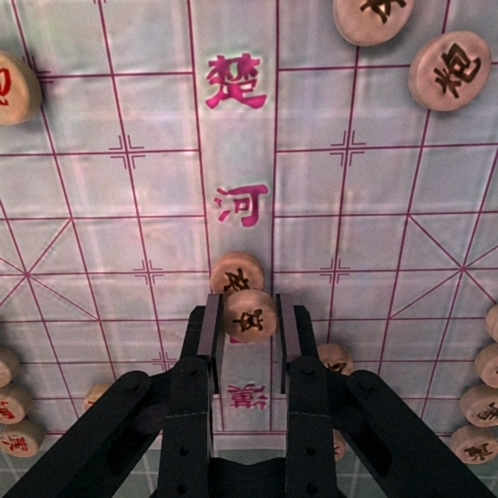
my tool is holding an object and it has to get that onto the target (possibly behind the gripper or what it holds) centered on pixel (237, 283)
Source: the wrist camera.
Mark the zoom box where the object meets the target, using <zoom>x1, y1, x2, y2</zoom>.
<zoom>180, 230, 350, 400</zoom>
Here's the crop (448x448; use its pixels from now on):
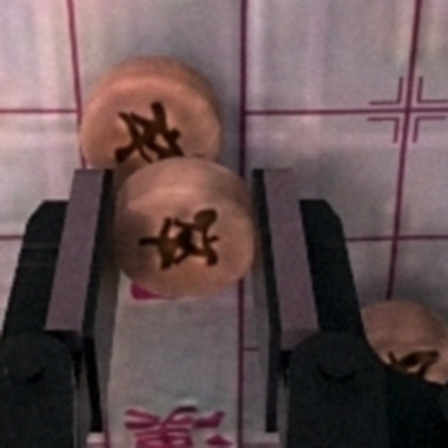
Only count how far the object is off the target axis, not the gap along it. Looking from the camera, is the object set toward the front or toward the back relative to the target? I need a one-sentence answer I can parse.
It is set toward the back.
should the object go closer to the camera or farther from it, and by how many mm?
closer to the camera, 11 mm
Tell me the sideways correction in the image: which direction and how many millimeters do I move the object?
Left, 7 mm
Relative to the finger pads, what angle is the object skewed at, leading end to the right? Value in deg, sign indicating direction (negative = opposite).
0
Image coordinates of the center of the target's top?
(150, 142)
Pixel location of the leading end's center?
(184, 209)
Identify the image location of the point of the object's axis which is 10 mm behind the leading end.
(184, 249)
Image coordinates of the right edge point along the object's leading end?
(255, 212)
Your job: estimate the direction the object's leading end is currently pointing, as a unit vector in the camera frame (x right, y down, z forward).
[0.01, -0.53, 0.85]
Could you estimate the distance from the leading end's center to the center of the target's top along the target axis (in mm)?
3 mm
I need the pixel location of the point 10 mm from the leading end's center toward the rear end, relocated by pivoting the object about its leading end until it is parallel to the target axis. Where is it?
(183, 245)
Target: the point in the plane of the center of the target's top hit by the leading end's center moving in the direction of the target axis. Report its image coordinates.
(185, 198)
